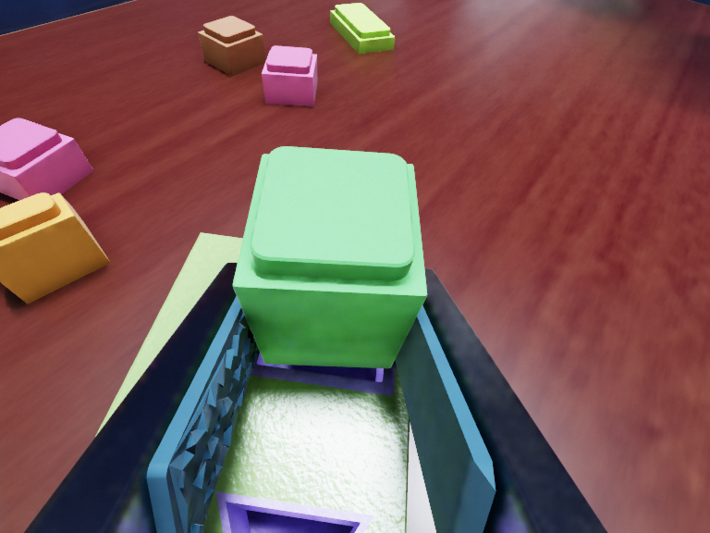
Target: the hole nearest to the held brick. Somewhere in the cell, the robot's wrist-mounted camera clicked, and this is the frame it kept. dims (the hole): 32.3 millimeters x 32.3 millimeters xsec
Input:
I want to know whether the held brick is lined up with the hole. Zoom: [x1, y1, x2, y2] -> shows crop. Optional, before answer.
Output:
[110, 110, 410, 410]
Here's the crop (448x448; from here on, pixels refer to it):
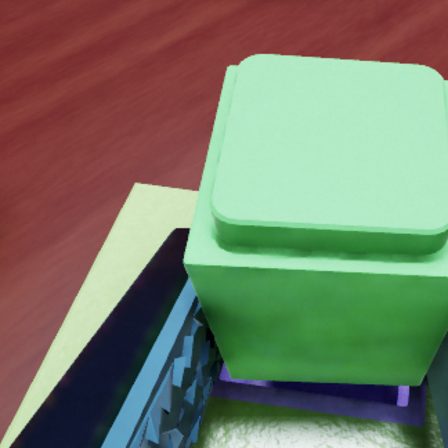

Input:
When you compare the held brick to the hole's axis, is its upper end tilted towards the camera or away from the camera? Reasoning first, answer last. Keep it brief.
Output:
If it were straight, the held brick would be seen about 30° from end-on
It's seen about 26° from end-on
Its upper end leans 30 - 26 = 4° towards the camera, so its leading end points away from the camera
So: Towards

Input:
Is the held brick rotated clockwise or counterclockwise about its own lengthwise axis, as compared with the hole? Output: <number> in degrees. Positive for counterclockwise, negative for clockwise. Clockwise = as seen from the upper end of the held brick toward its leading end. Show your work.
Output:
Across its leading end, its midline runs from (243,293) to (417,301)
Matched to the hole, that would run from (245,284) to (417,310)
So it's rolled about 6° counterclockwise
So: 6

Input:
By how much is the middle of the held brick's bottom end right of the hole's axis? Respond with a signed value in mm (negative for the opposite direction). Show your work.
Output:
Leading end at (330,297), hole at (328,309)
Gap along the axis ≈ 3.6 mm
Pushed straight in, it lands at (330,307)
Its miss has a component of 2.3 px right
Scale that way ≈ 5.35 px/mm
Offset = 2.3 / 5.35 = 0.4 mm
So: 0.4

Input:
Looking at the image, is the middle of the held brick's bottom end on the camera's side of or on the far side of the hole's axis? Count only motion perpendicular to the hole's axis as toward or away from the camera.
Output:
Far side

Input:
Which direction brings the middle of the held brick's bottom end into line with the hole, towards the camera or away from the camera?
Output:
Towards

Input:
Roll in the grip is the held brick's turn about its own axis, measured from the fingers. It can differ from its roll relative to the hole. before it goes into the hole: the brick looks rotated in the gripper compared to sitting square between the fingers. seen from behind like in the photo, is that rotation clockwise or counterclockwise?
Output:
clockwise

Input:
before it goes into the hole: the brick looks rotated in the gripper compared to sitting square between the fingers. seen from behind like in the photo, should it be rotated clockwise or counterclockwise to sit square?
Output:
counterclockwise

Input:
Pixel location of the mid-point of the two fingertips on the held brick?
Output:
(329,287)

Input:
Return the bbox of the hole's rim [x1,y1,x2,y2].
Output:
[218, 230, 419, 407]

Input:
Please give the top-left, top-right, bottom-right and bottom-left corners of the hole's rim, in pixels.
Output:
(263,230), (419,251), (407,407), (218,379)

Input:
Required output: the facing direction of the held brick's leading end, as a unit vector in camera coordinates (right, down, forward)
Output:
[-0.07, 0.54, 0.84]

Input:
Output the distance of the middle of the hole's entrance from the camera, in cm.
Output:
10.3 cm

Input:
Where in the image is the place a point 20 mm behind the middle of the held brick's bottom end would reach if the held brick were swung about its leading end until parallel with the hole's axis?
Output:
(332,230)
